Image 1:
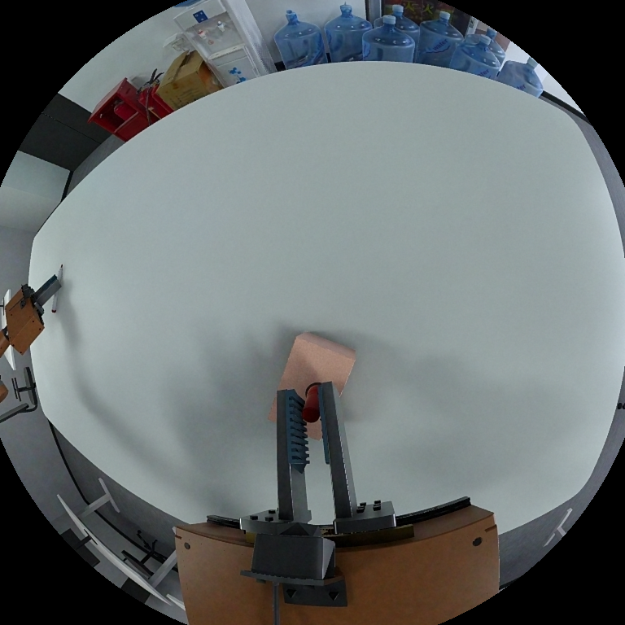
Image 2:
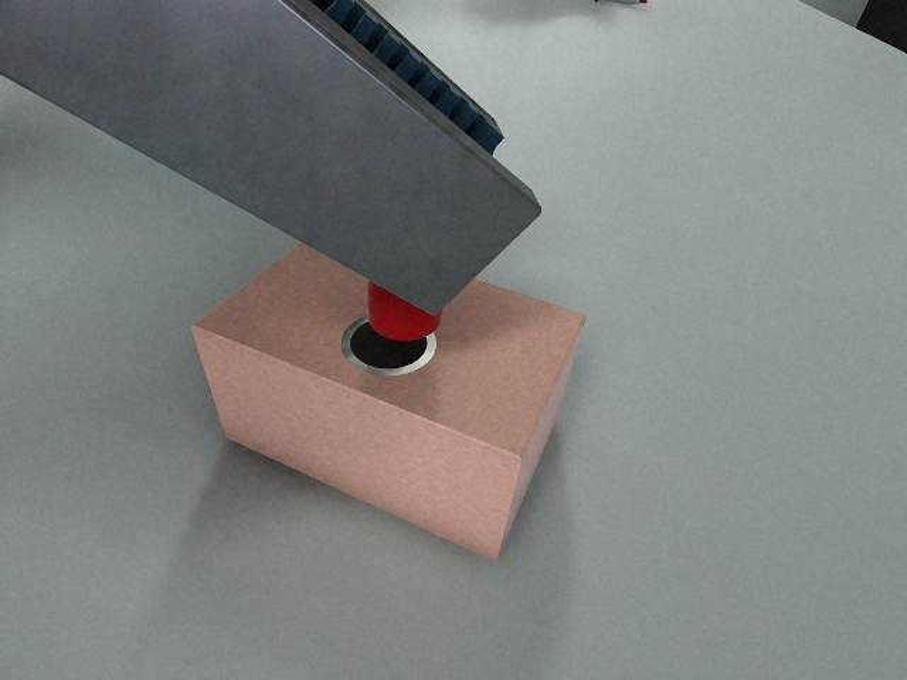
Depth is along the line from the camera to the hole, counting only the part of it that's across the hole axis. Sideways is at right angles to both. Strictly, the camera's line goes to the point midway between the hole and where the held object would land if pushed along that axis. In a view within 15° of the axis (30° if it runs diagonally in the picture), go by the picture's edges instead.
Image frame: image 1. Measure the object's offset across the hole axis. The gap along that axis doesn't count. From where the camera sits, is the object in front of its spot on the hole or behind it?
in front
